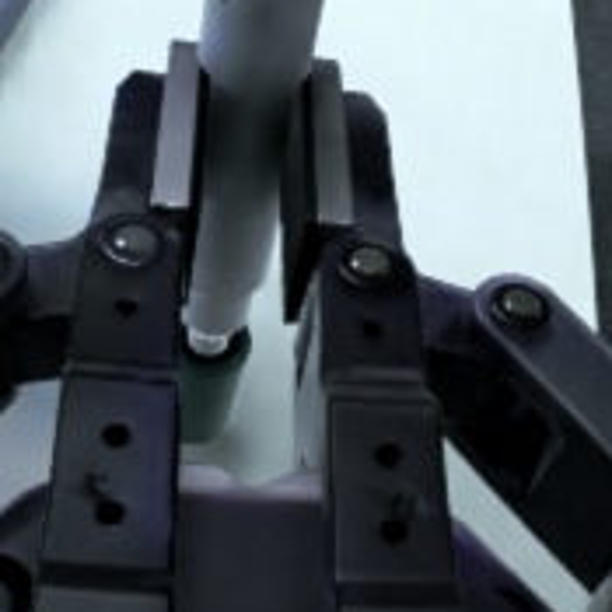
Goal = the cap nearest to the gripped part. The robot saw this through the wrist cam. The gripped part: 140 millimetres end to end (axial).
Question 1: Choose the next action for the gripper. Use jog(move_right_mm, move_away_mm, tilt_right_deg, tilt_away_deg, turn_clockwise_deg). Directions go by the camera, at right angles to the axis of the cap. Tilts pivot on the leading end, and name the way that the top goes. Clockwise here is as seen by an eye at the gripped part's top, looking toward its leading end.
jog(0.0, 6.1, 1, 0, 0)
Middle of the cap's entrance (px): [208, 337]
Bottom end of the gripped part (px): [206, 351]
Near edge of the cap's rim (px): [203, 364]
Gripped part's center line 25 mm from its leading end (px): [218, 278]
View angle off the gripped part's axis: 34°
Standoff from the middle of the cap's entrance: 3.5 mm
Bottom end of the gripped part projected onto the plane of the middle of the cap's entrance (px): [204, 360]
